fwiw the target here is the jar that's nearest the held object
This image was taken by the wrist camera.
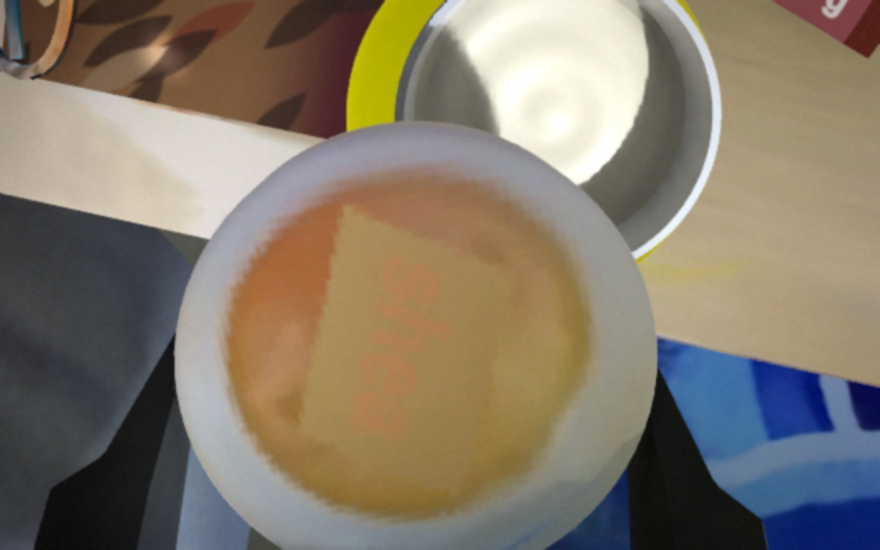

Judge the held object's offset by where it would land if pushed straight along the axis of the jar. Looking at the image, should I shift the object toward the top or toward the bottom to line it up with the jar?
Shift it toward the top of the image.
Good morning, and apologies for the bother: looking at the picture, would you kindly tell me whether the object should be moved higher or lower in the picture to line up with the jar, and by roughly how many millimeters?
Higher, by 30.2 mm
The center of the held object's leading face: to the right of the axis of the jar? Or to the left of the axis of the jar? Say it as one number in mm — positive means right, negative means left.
-23.5
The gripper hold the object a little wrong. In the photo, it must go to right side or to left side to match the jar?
Right side
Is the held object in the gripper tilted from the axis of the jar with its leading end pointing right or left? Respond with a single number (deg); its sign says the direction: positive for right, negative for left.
-6
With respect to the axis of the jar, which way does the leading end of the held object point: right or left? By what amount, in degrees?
Left, 6°
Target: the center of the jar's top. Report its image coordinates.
(556,125)
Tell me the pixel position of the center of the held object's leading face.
(416,340)
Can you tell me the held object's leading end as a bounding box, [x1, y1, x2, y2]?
[197, 122, 630, 533]
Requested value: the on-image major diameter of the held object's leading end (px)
433 px
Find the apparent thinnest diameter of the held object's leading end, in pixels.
410 px
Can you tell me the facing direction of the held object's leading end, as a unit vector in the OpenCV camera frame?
[-0.04, -0.25, 0.97]
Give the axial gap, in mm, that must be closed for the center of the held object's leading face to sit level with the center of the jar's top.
Can't tell exactly from nearly end-on: roughly 31 to 49 mm. A side view would settle it.
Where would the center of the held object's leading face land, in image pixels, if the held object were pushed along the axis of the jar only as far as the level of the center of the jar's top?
(433,276)
